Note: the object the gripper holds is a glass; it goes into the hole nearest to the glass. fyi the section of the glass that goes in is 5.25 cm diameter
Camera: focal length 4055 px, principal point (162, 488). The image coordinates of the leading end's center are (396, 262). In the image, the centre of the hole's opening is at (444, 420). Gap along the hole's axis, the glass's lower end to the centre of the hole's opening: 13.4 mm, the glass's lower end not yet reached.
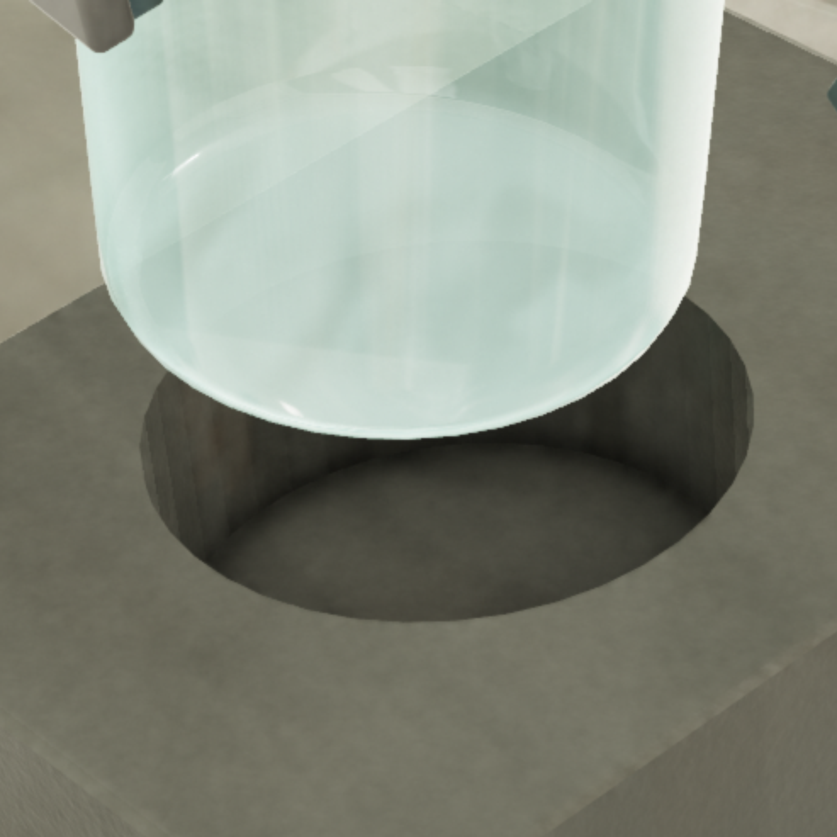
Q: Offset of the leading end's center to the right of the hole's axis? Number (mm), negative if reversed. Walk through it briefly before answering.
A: Leading end at (396, 262), hole at (444, 420)
Gap along the axis ≈ 13.4 mm
Pushed straight in, it lands at (409, 385)
Its miss has a component of 30.4 px to the left
Scale that way ≈ 11.47 px/mm
Offset = 30.4 / 11.47 = 2.7 mm
Final answer: -2.7
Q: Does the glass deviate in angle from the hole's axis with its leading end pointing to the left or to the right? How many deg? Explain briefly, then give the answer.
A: Leading end at (396, 262)
20 mm back along its center line: (396, 70)
If it were straight, that would be at (375, 66)
The difference has a component of 20.7 px to the right
At about 12.11 px/mm, that's 20.7 / 12.11 = 1.7 mm
Its tail end leans asin(1.7 / 20) = 5° that way, so its leading end points to the left
Final answer: 5° left
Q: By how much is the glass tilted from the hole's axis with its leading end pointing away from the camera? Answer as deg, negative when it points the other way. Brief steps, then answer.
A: Leading end at (396, 262)
20 mm back along its center line: (396, 70)
If it were straight, that would be at (375, 66)
The difference has a component of 4.7 px nearer to the camera
At about 6.6 px/mm, that's 4.7 / 6.6 = 0.7 mm
Its tail end leans asin(0.7 / 20) = 2° that way, so its leading end points further from the camera
Final answer: +2
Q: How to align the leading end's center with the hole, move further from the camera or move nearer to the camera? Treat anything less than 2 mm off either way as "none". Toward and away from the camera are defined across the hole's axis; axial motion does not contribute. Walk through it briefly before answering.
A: Leading end at (396, 262), hole at (444, 420)
Gap along the axis ≈ 13.4 mm
Pushed straight in, it lands at (409, 385)
Its miss has a component of 38.7 px further from the camera
Scale that way ≈ 6.99 px/mm
Offset = 38.7 / 6.99 = 5.5 mm
Final answer: Nearer
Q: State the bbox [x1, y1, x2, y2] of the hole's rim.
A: [141, 240, 753, 622]
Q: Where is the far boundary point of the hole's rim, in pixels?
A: (424, 243)
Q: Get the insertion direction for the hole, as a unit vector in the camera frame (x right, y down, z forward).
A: [0.12, 0.77, 0.62]
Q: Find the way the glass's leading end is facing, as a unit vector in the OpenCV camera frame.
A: [0.04, 0.76, 0.65]
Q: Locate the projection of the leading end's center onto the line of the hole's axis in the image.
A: (431, 296)
